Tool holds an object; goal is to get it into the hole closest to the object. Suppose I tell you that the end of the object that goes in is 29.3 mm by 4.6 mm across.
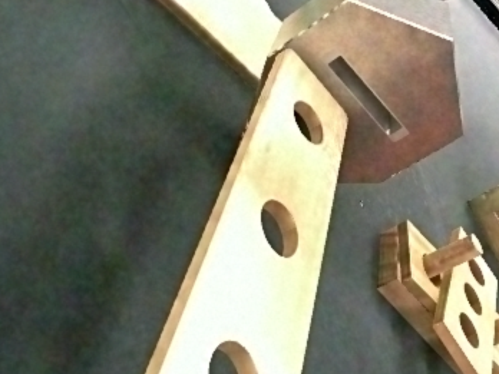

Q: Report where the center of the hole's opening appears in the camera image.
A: (365, 96)
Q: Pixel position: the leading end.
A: (313, 84)
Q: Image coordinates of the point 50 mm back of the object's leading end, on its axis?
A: (278, 204)
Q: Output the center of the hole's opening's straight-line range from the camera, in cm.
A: 19.6 cm
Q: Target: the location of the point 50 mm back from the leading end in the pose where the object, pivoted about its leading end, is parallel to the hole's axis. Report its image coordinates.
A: (282, 195)
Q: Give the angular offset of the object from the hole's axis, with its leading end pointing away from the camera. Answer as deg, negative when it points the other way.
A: -3
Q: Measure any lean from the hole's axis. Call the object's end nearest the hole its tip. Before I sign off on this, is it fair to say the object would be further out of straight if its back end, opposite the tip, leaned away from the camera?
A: Yes
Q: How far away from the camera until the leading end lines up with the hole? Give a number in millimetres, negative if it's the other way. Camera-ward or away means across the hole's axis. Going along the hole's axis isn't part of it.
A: 1.4
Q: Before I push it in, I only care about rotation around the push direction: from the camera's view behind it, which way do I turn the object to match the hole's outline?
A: Counterclockwise
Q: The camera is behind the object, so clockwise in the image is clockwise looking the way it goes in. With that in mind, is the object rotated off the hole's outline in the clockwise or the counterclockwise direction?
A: It's rotated off in the clockwise direction.
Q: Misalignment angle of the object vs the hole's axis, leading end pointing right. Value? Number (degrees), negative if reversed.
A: 0
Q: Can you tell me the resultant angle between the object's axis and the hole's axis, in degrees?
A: 3°
